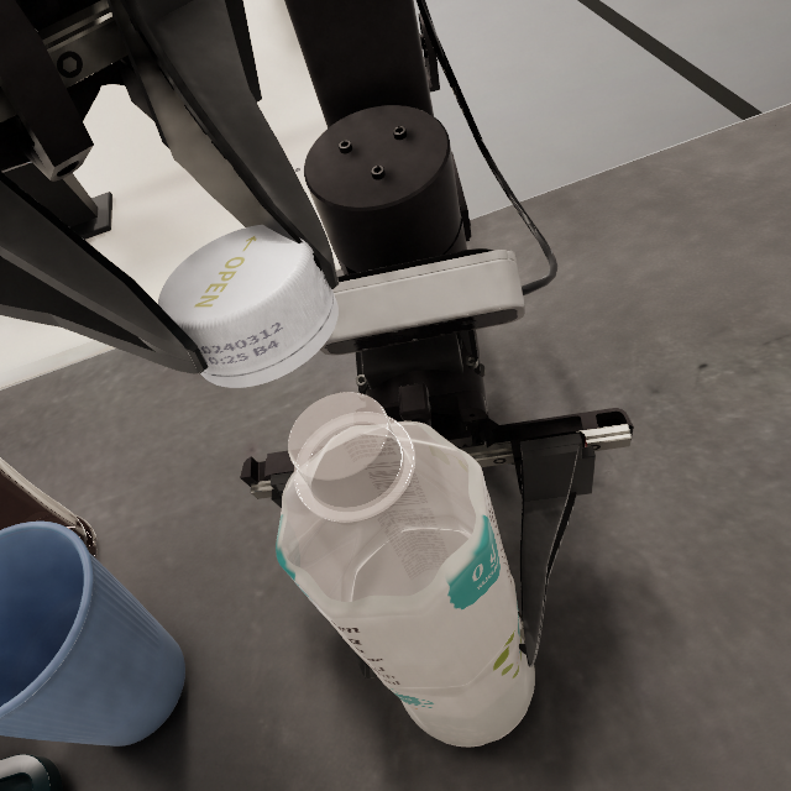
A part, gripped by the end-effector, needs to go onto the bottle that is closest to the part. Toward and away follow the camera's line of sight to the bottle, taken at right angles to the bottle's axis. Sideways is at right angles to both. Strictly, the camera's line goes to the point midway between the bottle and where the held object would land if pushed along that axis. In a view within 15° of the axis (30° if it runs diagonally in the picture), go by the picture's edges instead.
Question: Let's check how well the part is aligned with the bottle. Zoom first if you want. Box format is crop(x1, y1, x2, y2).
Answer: crop(160, 290, 460, 590)
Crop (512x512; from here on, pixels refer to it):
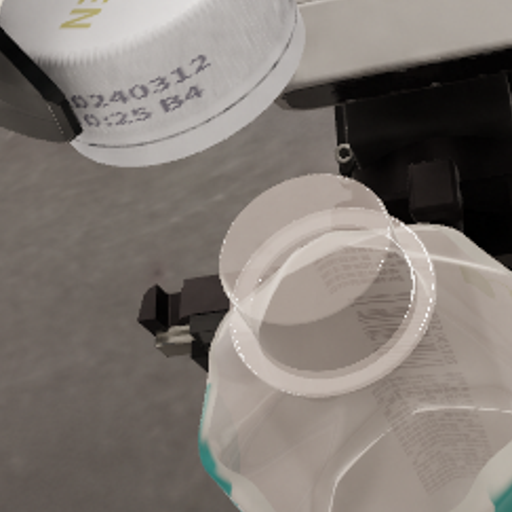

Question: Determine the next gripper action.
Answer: Tilt the part's tail end 6.4° toward the camera, pivoting on its lower end. Move the part 2.9 mm right and 3.6 mm toward the camera. Then push it straight on.
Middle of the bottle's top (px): [303, 245]
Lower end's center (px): [183, 70]
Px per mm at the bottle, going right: 7.4
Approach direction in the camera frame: [0.22, 0.60, 0.77]
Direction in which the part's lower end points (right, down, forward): [0.28, 0.66, 0.69]
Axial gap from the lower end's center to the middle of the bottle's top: 33.8 mm
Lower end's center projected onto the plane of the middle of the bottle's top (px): [275, 237]
